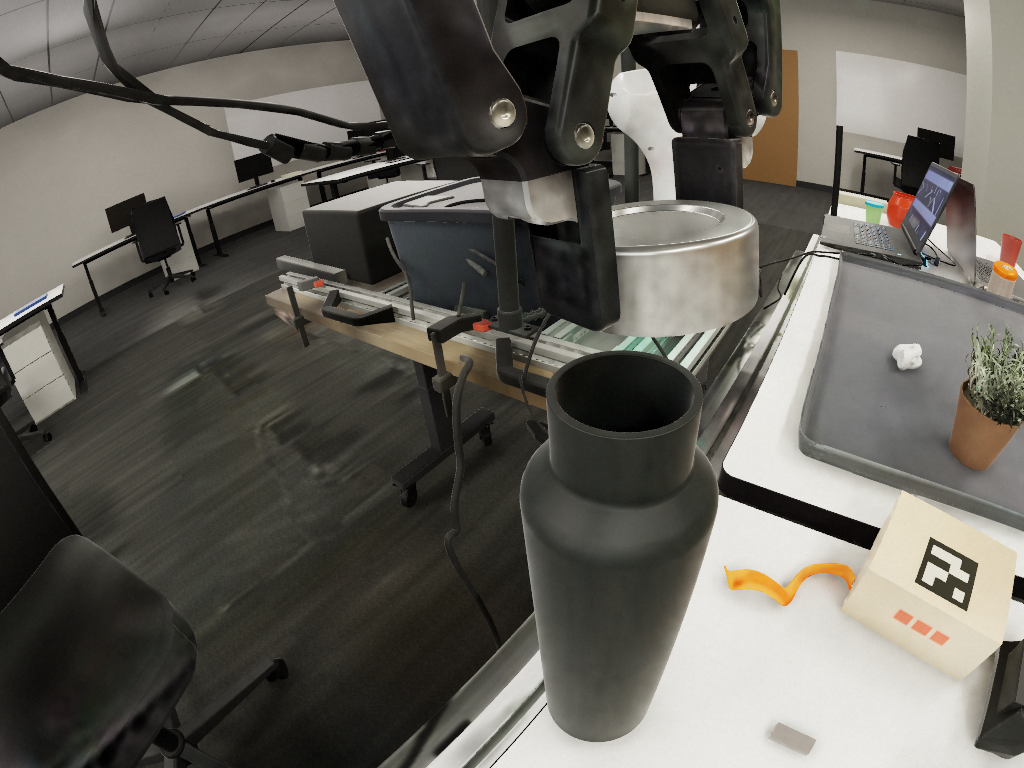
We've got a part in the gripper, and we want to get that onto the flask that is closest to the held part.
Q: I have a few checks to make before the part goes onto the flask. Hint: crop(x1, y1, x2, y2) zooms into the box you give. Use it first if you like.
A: crop(460, 160, 890, 590)
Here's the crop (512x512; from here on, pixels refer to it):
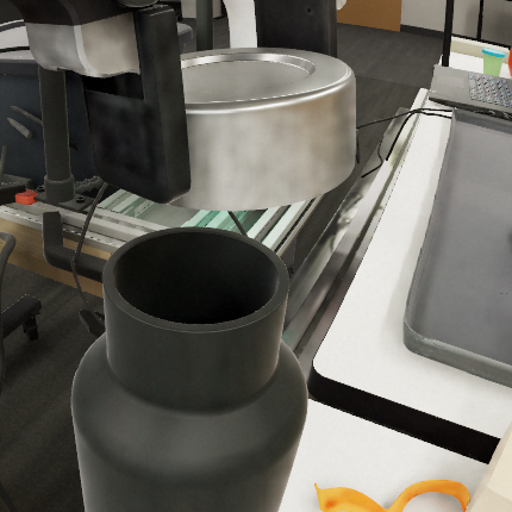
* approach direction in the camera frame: [0.10, 0.84, 0.53]
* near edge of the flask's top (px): (189, 332)
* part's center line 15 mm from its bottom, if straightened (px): (238, 98)
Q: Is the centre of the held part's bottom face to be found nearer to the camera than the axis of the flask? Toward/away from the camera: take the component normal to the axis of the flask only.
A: no
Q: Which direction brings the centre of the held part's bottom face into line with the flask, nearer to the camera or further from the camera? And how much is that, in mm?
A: nearer, 5.8 mm
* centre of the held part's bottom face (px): (237, 159)
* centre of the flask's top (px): (196, 271)
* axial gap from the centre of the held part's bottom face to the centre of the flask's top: 28.8 mm
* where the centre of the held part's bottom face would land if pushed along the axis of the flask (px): (232, 261)
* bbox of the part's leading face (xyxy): [121, 122, 355, 212]
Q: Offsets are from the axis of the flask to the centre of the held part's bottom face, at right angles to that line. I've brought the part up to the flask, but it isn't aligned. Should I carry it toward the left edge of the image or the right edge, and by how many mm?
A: The left edge, 9.3 mm
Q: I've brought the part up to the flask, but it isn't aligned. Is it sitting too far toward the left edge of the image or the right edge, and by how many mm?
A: The right edge, 9.3 mm
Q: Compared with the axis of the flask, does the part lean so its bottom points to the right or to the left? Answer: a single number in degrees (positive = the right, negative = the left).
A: 5.4
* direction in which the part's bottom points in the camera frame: [0.19, 0.85, 0.50]
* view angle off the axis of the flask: 56.6°
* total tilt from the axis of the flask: 5.5°
